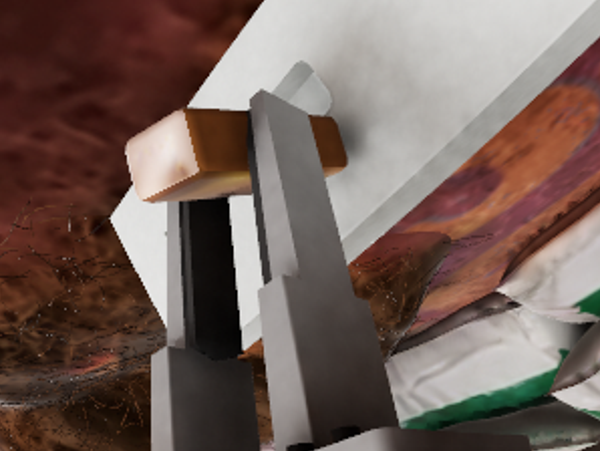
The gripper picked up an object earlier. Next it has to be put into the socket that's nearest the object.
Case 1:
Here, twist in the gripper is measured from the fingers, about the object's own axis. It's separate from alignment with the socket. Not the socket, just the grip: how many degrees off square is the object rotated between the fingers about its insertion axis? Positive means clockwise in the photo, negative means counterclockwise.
13°
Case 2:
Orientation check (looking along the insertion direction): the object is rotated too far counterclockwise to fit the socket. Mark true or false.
False
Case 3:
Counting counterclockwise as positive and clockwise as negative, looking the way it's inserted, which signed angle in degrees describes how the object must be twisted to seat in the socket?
19°
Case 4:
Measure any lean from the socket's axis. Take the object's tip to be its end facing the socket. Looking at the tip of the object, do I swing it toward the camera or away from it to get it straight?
Toward
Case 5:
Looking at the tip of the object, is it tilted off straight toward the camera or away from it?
Away
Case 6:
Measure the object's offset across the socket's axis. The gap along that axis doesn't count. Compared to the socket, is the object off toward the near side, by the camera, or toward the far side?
Toward the near side, 7.9 mm.
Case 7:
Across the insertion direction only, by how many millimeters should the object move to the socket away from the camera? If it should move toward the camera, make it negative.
+7.9 mm
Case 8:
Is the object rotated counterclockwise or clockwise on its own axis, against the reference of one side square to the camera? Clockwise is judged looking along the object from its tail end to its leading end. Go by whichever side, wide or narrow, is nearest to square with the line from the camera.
counterclockwise
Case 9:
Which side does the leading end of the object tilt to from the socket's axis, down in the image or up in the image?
down
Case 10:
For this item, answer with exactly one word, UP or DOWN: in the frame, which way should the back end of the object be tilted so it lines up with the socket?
DOWN
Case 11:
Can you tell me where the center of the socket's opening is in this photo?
[293, 107]
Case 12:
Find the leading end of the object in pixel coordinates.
[314, 154]
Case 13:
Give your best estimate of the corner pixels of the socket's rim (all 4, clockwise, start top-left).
[302, 55], [336, 101], [285, 158], [255, 112]
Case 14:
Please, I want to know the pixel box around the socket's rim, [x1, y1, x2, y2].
[255, 55, 336, 158]
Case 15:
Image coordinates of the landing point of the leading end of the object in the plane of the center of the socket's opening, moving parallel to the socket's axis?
[320, 153]
